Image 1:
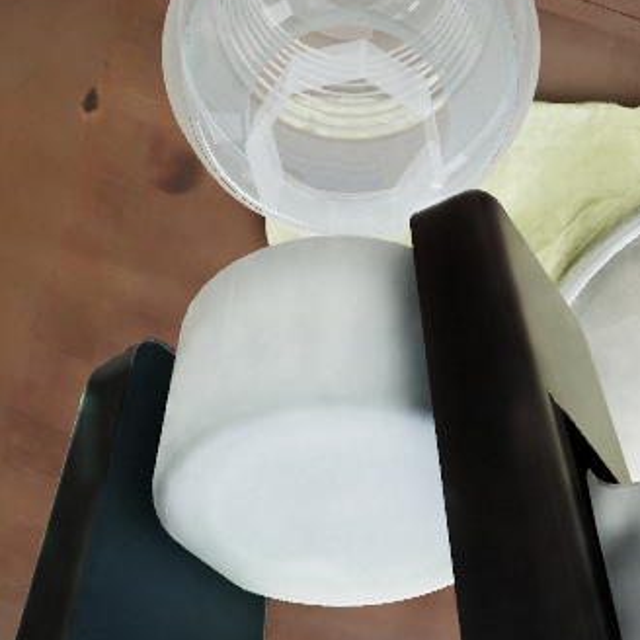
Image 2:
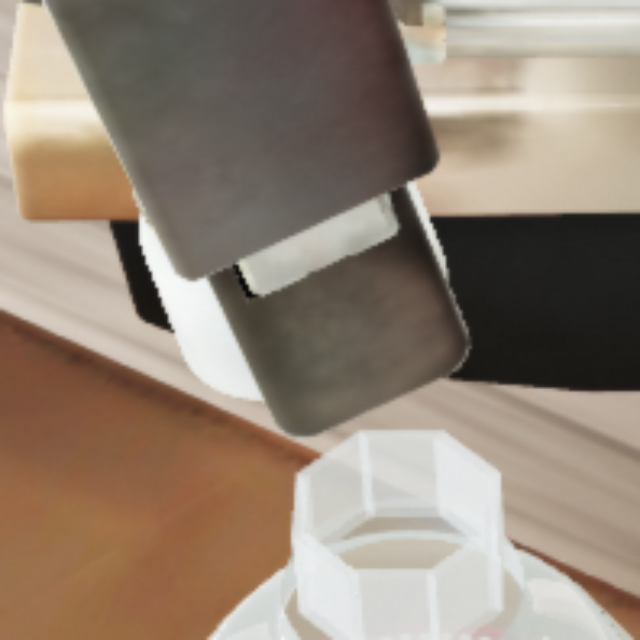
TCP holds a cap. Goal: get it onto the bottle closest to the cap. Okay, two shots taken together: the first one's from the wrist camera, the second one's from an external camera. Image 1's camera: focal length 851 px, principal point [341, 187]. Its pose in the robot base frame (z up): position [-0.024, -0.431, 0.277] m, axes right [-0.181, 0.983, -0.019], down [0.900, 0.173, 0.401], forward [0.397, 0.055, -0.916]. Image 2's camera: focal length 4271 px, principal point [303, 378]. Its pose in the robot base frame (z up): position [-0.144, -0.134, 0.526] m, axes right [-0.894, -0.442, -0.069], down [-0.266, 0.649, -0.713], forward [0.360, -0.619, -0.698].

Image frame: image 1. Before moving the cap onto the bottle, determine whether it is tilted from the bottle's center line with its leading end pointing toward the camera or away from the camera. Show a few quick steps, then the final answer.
Leading end at [340, 355]
10 mm back along its center line: [339, 445]
If it were straight, that would be at [338, 425]
The difference has a component of 22.0 px away from the camera
At about 9.58 px/mm, that's 22.0 / 9.58 = 2.3 mm
Its tail end leans asin(2.3 / 10) = 13° that way, so its leading end points toward the camera
Answer: Toward

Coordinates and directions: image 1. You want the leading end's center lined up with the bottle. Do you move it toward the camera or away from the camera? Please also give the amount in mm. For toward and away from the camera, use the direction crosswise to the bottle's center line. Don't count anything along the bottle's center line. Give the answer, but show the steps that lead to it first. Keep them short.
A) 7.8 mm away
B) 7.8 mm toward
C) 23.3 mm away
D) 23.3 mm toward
Image 1: leading end at [340, 355], bottle at [346, 162]
Image 2: leading end at [313, 305], bottle at [397, 504]
Let g be the gap along the axis, d the offset away from image 1's camera, and s the offset to the right in image 1
s ≈ 0.1 mm
In image 1 it looks 18.0 mm out along the axis: 0.37 g + 0.93 d = 18.0
In image 2 it looks 21.9 mm out along the axis: 0.69 g + 0.25 d - 0.68 s = 21.9
Solving: g = 29.0 mm, d = 7.8 mm
Answer: B
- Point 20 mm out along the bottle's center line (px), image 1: [344, 238]
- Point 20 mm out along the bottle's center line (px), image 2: [387, 376]
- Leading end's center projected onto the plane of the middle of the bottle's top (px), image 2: [331, 492]
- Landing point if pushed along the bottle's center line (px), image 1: [345, 220]

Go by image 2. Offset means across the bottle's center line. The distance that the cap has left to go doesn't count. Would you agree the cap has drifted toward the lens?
No

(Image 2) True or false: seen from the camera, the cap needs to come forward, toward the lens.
True
